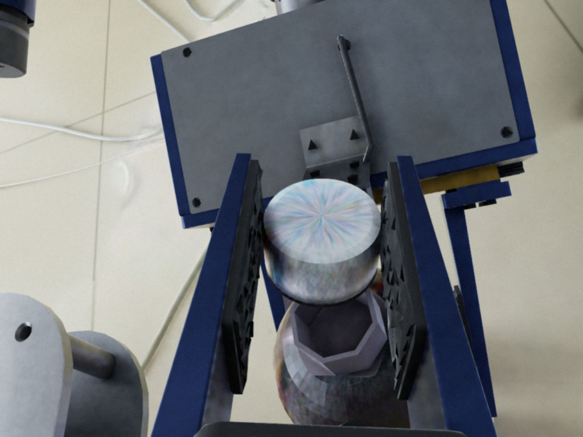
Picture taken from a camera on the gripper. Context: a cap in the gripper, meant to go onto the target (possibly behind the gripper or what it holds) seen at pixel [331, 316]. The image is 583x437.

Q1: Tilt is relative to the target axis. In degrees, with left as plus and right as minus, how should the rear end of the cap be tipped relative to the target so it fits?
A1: +16°

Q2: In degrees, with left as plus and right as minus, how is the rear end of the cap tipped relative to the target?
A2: -16°

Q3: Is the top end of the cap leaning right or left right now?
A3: Right

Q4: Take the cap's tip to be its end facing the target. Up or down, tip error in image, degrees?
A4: Down 12°

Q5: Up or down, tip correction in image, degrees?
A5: Up 12°

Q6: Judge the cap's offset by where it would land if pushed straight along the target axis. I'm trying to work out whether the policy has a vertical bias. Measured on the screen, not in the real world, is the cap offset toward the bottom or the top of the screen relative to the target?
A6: Top

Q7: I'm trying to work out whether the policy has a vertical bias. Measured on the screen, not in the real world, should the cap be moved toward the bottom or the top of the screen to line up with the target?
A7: Bottom
